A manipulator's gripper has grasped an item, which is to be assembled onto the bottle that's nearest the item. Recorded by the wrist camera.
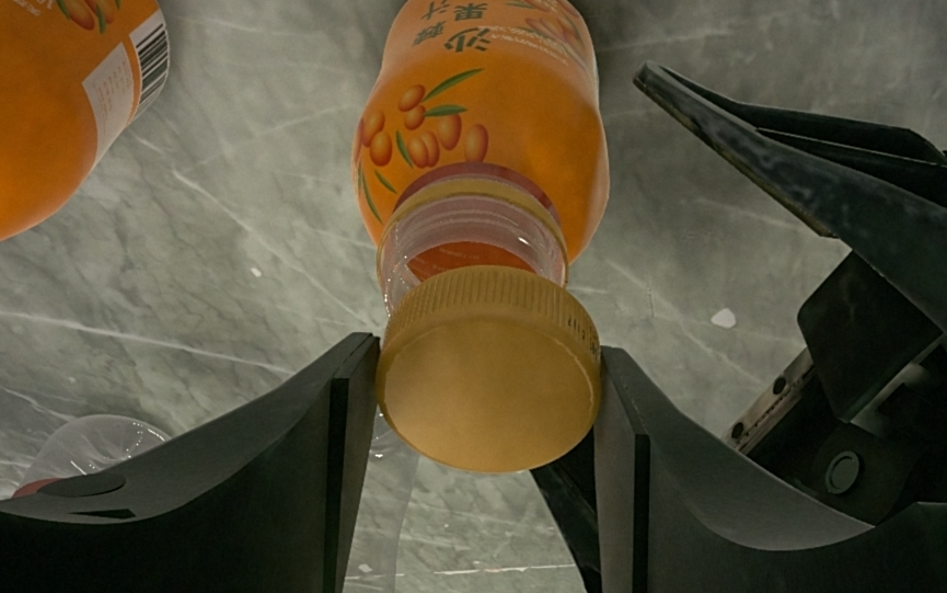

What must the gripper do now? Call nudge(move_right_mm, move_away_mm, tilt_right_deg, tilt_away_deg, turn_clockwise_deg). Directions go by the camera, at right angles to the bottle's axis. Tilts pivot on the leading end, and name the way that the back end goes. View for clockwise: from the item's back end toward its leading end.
nudge(-5.0, 0.3, 2, 2, 0)
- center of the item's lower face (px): (492, 353)
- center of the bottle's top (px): (470, 305)
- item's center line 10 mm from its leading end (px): (488, 390)
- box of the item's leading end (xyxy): [385, 264, 600, 428]
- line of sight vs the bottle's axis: 40 deg
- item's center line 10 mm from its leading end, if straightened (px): (490, 392)
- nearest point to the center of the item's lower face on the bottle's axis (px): (465, 352)
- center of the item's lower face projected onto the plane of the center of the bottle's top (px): (494, 306)
